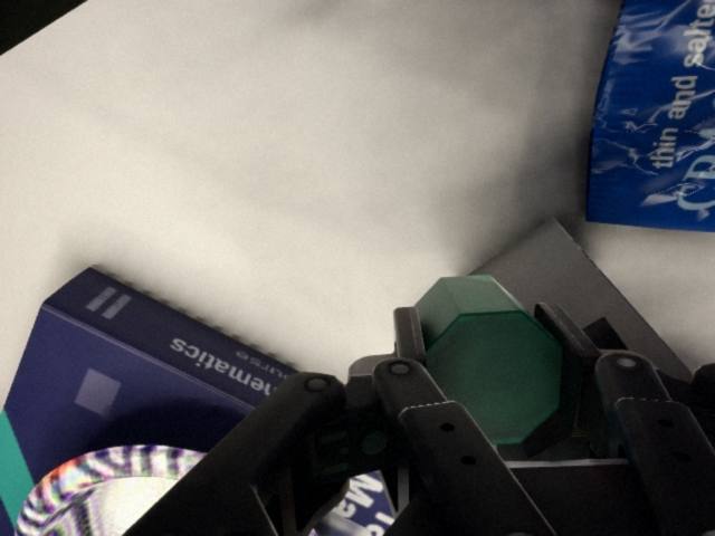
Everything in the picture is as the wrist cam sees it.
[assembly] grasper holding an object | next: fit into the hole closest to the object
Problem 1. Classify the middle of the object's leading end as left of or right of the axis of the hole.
left

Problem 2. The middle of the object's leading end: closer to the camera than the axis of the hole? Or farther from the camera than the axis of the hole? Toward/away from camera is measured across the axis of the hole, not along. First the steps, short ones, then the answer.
Leading end at (522, 391), hole at (569, 381)
Gap along the axis ≈ 9.4 mm
Pushed straight in, it lands at (539, 412)
Its miss has a component of 7.8 px closer to the camera
Scale that way ≈ 2.1 px/mm
Offset = 7.8 / 2.1 = 3.7 mm
Answer: closer

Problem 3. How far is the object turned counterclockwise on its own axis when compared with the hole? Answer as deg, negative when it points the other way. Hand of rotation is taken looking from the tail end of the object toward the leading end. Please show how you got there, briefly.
Across its leading end, its midline runs from (500, 412) to (544, 369)
Matched to the hole, that would run from (499, 410) to (545, 371)
So it's rolled about 8° counterclockwise
Answer: 8

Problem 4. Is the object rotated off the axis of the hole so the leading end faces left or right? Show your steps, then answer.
Leading end at (522, 391)
30 mm back along its center line: (448, 327)
If it were straight, that would be at (463, 319)
The difference has a component of 17.8 px left
At about 3.5 px/mm, that's 17.8 / 3.5 = 5.1 mm
Its tail end leans asin(5.1 / 30) = 10° that way, so its leading end points right
Answer: right

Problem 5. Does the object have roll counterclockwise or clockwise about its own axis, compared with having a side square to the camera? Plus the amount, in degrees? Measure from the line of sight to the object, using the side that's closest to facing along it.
clockwise, 9°

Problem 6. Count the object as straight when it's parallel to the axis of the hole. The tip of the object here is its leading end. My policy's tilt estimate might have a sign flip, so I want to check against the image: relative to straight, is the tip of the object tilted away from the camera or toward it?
The tip is tilted toward the camera.

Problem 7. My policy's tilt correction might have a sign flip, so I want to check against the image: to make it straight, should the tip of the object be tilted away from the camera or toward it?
The tip should be tilted away from the camera.

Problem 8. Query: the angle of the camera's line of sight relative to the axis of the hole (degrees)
54°

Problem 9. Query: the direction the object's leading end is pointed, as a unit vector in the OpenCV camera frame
[0.75, 0.64, 0.14]

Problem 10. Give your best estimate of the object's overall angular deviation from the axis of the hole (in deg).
11°
